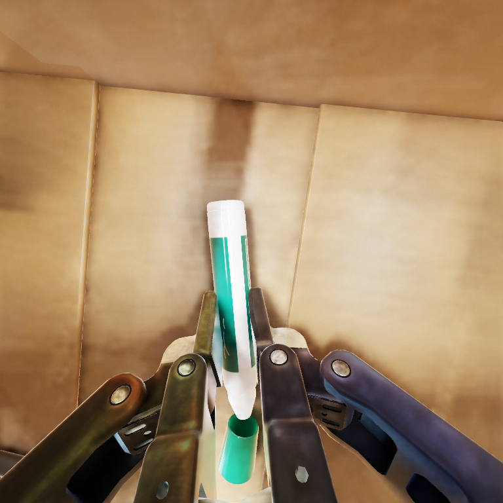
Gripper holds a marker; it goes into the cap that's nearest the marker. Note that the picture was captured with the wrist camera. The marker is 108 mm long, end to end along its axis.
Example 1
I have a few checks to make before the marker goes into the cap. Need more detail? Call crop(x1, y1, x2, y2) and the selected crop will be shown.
crop(160, 320, 290, 450)
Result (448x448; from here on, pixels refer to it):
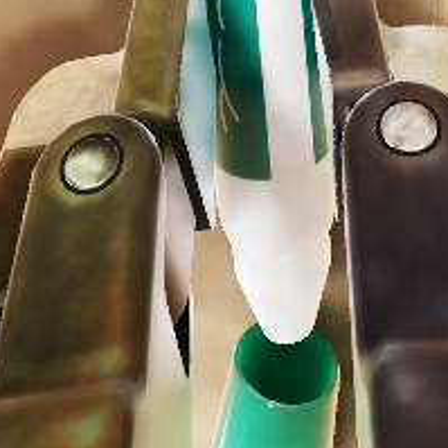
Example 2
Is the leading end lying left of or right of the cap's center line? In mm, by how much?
0.7 mm left
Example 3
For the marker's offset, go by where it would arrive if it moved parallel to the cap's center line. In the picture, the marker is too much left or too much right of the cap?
Too much left
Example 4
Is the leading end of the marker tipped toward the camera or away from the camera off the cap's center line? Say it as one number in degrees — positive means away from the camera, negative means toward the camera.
2
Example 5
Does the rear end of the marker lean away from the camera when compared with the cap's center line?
No
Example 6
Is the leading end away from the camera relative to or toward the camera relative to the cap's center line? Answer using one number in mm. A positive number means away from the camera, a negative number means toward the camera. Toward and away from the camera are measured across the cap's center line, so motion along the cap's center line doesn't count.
1.5
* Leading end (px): (288, 321)
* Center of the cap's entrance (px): (286, 360)
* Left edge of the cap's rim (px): (238, 348)
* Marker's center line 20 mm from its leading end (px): (277, 197)
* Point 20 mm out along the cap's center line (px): (307, 235)
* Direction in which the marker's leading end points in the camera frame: [0.08, 0.99, 0.10]
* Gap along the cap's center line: 4.8 mm
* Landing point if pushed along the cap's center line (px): (283, 350)
